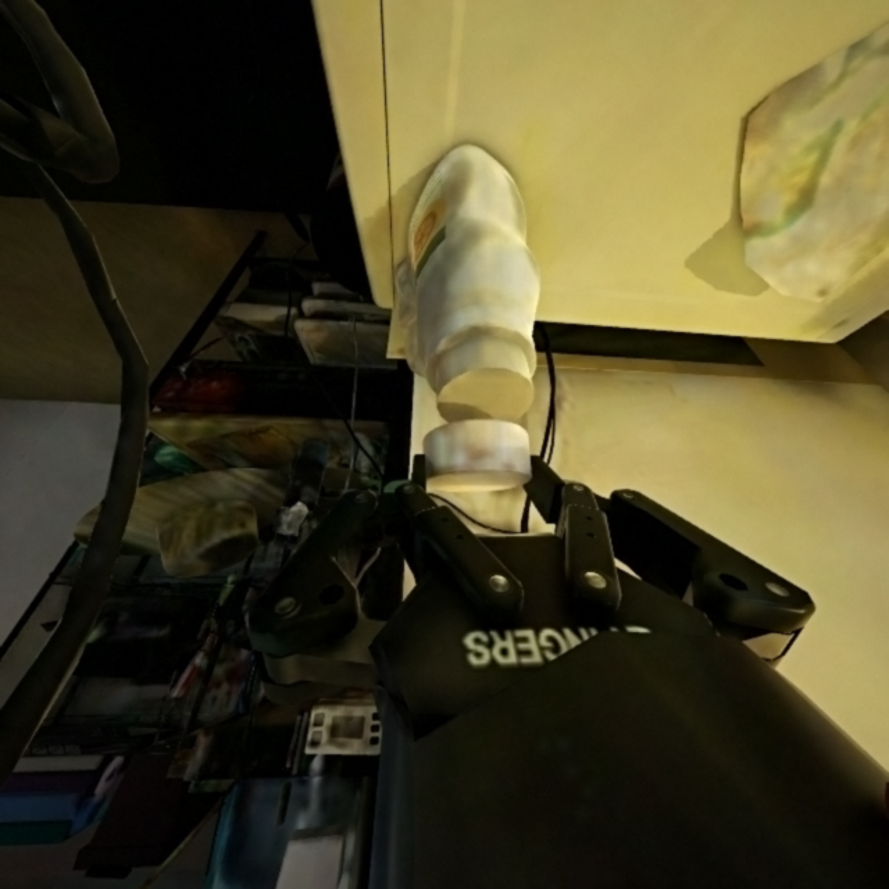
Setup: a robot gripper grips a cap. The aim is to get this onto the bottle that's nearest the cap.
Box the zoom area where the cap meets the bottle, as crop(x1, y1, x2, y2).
crop(350, 310, 560, 520)
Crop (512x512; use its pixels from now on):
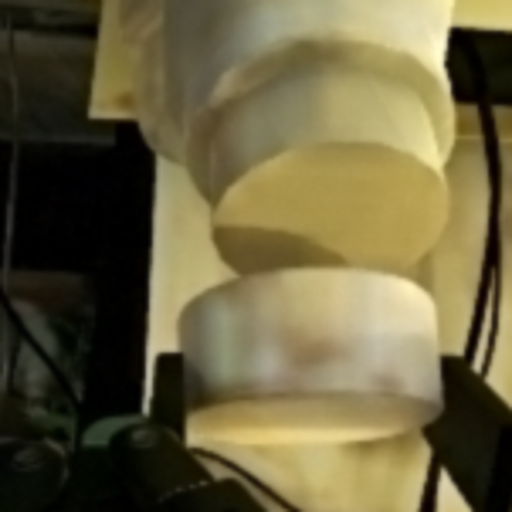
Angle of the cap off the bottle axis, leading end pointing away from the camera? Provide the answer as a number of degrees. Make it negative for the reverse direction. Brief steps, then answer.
Leading end at (303,316)
20 mm back along its center line: (308,396)
If it were straight, that would be at (311,389)
The difference has a component of 7.5 px farther from the camera
At about 1.87 px/mm, that's 7.5 / 1.87 = 4.0 mm
Its tail end leans asin(4.0 / 20) = 12° that way, so its leading end points closer to the camera
=> -12
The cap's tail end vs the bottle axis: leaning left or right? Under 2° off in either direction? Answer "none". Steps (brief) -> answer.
Leading end at (303,316)
20 mm back along its center line: (308,396)
If it were straight, that would be at (311,389)
The difference has a component of 4.5 px left
At about 4.31 px/mm, that's 4.5 / 4.31 = 1.0 mm
Its tail end leans asin(1.0 / 20) = 3° that way, so its leading end points right
=> Left
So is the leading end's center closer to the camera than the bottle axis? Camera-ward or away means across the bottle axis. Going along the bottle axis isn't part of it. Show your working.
Leading end at (303,316), bottle at (329,229)
Gap along the axis ≈ 13.7 mm
Pushed straight on, it lands at (299,271)
Its miss has a component of 37.7 px farther from the camera
Scale that way ≈ 2.47 px/mm
Offset = 37.7 / 2.47 = 15.3 mm
=> No
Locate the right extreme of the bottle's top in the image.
(451,212)
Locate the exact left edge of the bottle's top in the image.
(212,245)
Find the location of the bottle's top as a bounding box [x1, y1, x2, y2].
[212, 142, 448, 294]
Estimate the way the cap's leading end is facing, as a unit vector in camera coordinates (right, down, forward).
[-0.02, -0.94, 0.33]
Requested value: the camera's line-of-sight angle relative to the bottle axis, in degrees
51
